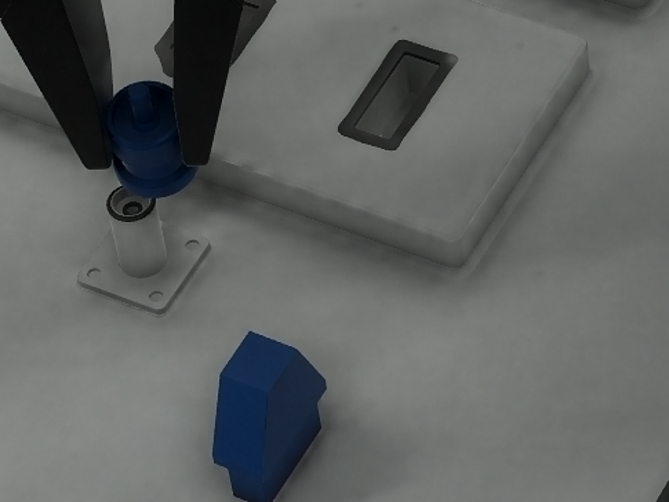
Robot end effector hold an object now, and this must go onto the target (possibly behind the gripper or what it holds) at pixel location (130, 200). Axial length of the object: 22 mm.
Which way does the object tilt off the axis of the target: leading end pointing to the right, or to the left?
right
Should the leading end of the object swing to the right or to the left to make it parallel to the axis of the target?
left
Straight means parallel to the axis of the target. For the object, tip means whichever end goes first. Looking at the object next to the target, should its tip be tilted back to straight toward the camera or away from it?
Its tip should be tilted back toward the camera.
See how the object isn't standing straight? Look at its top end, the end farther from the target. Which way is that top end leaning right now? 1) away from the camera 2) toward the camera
2
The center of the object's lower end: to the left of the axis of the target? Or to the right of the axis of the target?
right
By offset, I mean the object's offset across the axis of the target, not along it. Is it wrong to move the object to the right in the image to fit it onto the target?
Yes
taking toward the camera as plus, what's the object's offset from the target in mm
+1.9 mm
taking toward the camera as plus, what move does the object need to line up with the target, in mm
-1.9 mm
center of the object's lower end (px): (157, 162)
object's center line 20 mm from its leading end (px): (139, 98)
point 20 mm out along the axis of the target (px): (113, 122)
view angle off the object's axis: 32 deg
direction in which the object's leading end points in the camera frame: [0.14, 0.49, 0.86]
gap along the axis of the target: 10.1 mm
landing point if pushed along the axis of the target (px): (165, 202)
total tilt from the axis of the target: 10 deg
